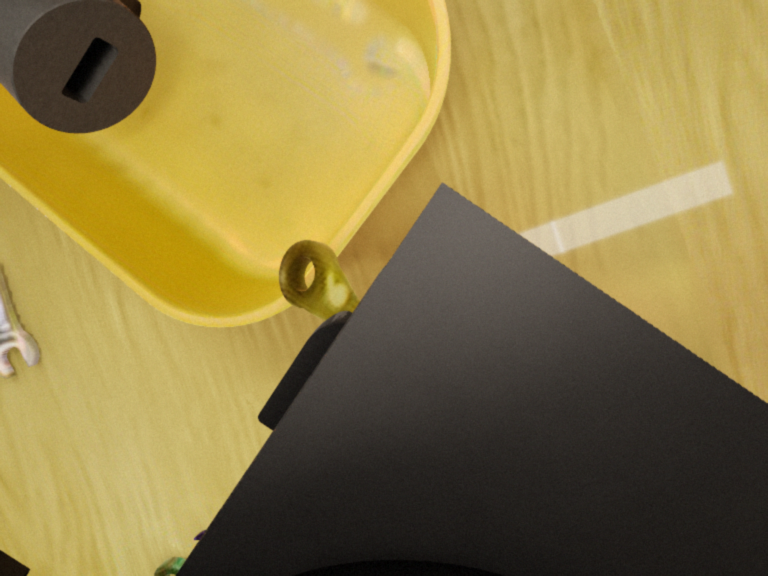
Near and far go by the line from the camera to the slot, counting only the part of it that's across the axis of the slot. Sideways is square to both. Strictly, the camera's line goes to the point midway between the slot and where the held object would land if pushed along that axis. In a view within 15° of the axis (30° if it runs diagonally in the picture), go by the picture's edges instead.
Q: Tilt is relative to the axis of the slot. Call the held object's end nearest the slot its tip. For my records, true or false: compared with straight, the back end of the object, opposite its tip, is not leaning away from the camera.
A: True
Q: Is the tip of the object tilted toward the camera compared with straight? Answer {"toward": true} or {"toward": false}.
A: {"toward": false}
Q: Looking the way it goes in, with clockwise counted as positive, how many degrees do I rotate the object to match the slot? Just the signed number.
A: +9
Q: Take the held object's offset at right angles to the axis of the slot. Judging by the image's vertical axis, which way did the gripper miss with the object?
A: Up
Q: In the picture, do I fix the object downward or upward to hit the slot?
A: Fix it downward in the picture.
